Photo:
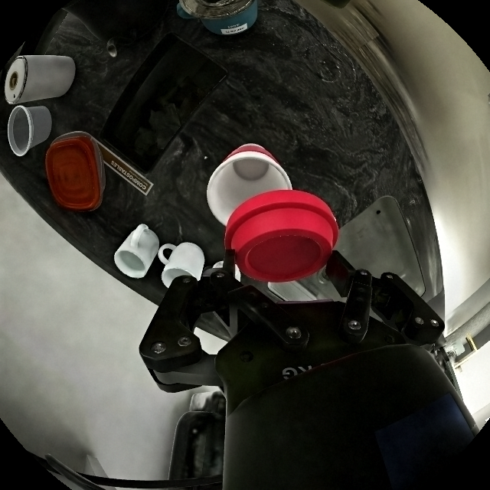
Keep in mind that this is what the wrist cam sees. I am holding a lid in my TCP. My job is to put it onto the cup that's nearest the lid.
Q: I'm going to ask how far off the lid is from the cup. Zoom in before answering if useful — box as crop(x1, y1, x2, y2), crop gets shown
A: crop(120, 100, 370, 350)
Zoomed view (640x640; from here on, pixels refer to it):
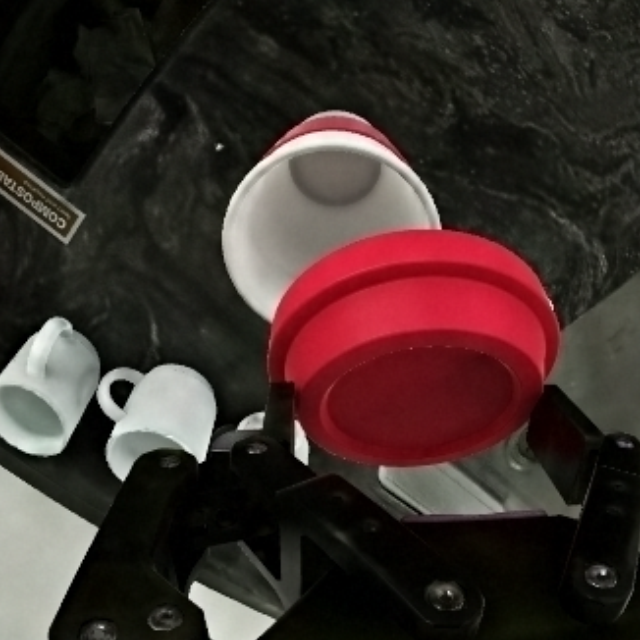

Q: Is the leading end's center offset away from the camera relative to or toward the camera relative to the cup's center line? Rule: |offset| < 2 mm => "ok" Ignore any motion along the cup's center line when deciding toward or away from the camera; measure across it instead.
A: away

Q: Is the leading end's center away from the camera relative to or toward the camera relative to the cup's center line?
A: away

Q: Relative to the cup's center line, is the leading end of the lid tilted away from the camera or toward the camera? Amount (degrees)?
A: toward, 17 degrees

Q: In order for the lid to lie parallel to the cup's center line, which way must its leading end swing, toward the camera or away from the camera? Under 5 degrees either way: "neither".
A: away

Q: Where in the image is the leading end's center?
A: (411, 338)

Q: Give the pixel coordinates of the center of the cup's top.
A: (331, 249)

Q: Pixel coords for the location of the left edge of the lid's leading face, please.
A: (274, 350)

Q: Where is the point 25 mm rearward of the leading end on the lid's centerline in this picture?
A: (420, 400)

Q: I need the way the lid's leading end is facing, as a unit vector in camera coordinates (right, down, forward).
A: [0.00, -0.80, 0.60]

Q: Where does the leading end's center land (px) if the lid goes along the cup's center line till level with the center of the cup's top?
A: (399, 276)

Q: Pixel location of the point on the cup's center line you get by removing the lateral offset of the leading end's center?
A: (329, 307)

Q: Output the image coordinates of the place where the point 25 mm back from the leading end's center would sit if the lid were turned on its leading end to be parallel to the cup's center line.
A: (420, 383)
